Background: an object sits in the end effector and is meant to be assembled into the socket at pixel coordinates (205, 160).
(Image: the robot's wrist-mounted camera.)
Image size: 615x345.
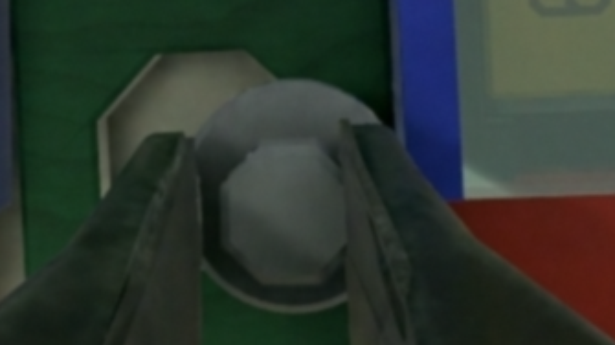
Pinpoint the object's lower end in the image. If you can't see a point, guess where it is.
x=294, y=185
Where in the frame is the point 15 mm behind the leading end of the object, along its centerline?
x=291, y=200
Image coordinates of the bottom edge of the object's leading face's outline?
x=294, y=293
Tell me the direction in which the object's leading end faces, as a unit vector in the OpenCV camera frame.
[0.07, 0.05, 1.00]
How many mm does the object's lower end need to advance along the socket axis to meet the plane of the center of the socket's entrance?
Hard to tell from nearly end-on: roughly 10 to 29 mm. A look from the side would settle it.
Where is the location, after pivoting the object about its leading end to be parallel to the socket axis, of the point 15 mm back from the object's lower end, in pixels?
x=291, y=200
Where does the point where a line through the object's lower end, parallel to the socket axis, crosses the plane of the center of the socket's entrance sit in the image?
x=297, y=172
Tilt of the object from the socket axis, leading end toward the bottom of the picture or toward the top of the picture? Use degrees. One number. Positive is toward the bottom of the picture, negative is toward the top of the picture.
0
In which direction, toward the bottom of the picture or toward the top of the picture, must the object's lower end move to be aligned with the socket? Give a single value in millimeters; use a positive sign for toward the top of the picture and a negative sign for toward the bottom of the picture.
1.4
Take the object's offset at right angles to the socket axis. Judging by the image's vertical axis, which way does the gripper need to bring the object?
Up
